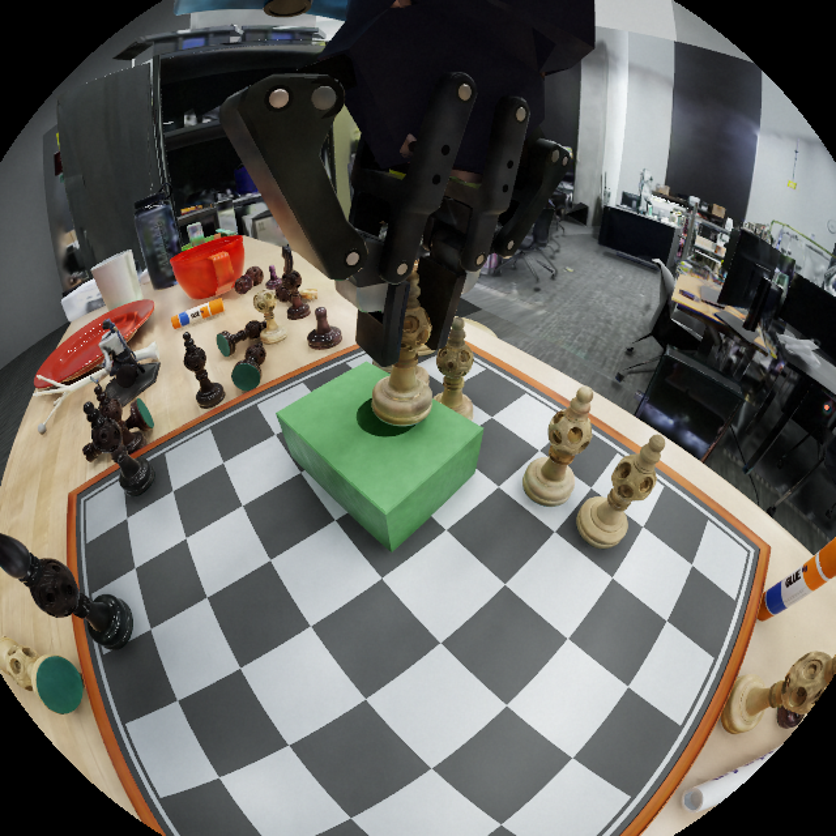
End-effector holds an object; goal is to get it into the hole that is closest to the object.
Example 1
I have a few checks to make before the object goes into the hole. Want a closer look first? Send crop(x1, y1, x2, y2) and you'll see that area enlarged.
crop(270, 270, 510, 510)
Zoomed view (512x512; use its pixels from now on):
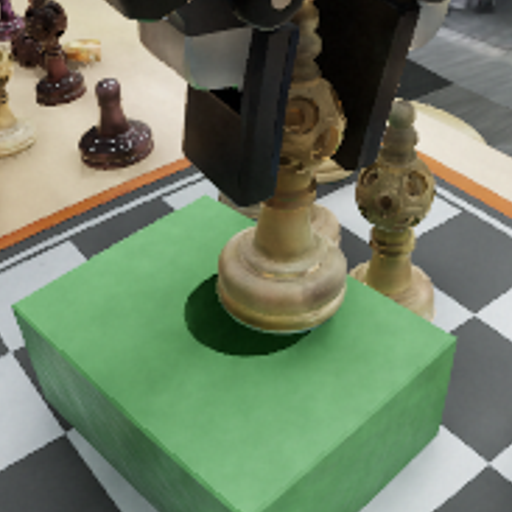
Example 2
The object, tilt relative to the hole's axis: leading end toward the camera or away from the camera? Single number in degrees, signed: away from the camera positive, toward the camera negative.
-1
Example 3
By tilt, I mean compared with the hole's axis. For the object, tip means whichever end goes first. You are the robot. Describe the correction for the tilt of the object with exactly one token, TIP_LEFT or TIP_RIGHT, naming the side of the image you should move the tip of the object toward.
TIP_RIGHT
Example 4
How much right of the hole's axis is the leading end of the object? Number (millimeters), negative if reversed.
7.0
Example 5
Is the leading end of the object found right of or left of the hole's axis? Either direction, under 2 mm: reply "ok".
Right
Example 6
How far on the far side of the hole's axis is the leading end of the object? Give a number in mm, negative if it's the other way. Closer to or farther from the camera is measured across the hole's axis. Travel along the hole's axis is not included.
-0.9
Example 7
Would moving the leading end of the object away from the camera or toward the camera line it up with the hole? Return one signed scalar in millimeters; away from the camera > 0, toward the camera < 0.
0.9
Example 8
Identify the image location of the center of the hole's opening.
(251,307)
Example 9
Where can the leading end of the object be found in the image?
(280,293)
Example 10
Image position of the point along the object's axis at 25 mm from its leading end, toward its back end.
(285,200)
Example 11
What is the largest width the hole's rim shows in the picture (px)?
136
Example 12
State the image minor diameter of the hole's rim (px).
91
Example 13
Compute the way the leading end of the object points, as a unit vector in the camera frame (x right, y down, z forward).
[-0.06, 0.75, 0.66]
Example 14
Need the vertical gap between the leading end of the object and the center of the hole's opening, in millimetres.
4.6
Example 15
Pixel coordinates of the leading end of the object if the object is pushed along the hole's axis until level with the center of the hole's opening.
(281,308)
